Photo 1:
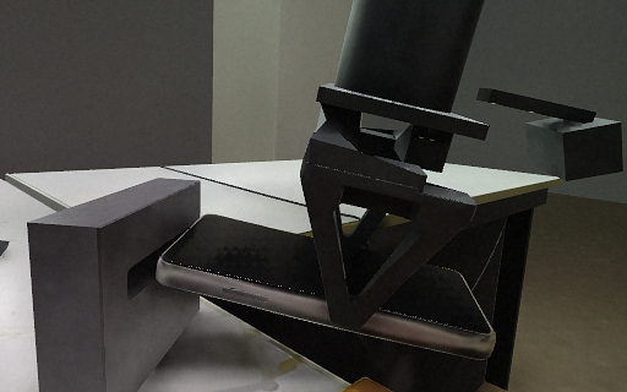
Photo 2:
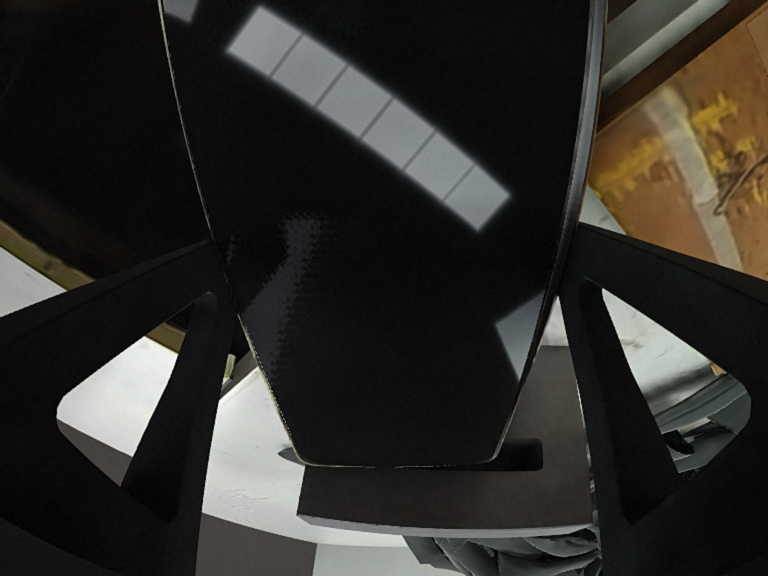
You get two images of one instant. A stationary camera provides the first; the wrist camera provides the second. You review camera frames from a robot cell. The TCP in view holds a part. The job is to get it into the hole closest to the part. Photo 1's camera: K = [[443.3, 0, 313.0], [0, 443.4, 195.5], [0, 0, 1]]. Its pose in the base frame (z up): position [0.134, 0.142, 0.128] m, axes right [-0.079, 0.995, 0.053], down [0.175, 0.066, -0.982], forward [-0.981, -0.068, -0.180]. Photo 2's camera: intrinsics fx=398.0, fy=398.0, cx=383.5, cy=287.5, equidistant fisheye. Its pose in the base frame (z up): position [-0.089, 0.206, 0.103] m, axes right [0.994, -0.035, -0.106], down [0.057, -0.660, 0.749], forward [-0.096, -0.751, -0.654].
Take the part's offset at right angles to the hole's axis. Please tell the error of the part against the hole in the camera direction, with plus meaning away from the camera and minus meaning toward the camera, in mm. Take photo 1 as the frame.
+17.5 mm

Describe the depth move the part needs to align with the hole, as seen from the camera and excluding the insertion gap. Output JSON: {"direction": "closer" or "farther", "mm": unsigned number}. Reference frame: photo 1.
{"direction": "closer", "mm": 17.5}

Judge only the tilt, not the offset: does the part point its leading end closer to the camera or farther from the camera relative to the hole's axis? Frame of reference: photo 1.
closer

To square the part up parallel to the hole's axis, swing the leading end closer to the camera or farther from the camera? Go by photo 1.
farther

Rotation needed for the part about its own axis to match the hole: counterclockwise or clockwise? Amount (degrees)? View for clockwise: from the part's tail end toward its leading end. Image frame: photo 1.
5 degrees clockwise

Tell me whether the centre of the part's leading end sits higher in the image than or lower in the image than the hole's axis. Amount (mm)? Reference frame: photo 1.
8.4 mm higher

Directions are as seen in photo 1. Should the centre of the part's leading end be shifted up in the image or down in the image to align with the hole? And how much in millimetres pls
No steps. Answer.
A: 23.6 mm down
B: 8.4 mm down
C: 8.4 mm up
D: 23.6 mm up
B

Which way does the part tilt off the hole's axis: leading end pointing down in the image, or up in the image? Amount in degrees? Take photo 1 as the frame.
9 degrees up

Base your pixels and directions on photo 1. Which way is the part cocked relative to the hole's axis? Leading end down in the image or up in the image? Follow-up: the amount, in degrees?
9 degrees up
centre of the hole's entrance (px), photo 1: [165, 257]
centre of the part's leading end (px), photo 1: [181, 242]
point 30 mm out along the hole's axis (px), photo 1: [223, 261]
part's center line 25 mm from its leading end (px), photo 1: [225, 252]
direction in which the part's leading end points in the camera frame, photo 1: [-0.97, -0.22, 0.01]
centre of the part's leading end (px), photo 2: [398, 455]
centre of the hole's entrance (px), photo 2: [448, 453]
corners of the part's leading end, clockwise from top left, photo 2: [310, 440], [486, 438], [490, 464], [306, 467]
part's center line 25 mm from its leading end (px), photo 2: [397, 422]
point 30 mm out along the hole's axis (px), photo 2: [458, 425]
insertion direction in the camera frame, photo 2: [0.04, 0.66, 0.75]
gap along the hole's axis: 1.0 mm
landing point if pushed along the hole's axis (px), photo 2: [398, 456]
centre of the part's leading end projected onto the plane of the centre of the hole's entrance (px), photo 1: [179, 242]

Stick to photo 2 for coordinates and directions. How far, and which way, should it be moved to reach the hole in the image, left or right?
18.9 mm right
